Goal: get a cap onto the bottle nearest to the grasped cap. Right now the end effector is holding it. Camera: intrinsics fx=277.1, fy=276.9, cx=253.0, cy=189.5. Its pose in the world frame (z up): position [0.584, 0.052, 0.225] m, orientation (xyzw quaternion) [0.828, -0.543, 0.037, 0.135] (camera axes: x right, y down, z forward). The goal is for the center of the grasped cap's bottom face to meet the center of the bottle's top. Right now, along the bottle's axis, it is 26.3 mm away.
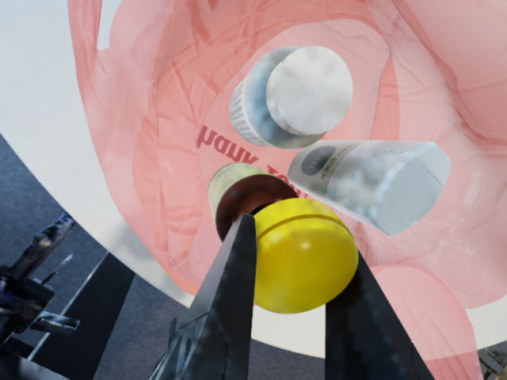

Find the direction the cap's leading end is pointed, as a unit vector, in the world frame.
[0.27, 0.11, -0.96]

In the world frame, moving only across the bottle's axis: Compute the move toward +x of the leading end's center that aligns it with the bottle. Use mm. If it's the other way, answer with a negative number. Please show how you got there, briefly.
Move to the right ≈ 1.5 mm, along [0.42, -0.91, 0.00]
Move toward the bottom of the picture ≈ 5.4 mm, along [-0.91, -0.42, 0.00]
x: 1.5 × 0.42 + 5.4 × -0.91 = -4.3 mm
Final answer: -4.3

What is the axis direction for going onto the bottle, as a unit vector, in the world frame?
[0.00, 0.00, -1.00]

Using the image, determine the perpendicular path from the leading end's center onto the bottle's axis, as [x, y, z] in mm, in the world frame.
[-4.3, -3.6, 0.0]

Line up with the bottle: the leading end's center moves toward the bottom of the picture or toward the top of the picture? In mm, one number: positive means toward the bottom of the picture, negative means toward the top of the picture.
5.4

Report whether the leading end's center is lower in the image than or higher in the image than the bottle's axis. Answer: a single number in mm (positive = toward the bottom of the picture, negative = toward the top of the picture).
-5.4

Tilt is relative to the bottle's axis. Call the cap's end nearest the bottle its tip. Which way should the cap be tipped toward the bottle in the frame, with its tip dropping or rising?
dropping

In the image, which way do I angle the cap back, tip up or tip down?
Tip down

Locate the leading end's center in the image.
(289, 245)

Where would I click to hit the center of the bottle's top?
(273, 234)

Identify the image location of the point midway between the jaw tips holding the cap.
(289, 233)

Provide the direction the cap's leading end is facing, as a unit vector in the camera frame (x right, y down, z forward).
[-0.19, -0.46, 0.87]

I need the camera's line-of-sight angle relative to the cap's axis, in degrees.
43

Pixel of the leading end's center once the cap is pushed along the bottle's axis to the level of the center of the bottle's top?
(270, 223)

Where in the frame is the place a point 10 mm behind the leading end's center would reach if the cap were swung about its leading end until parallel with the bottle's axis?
(299, 256)
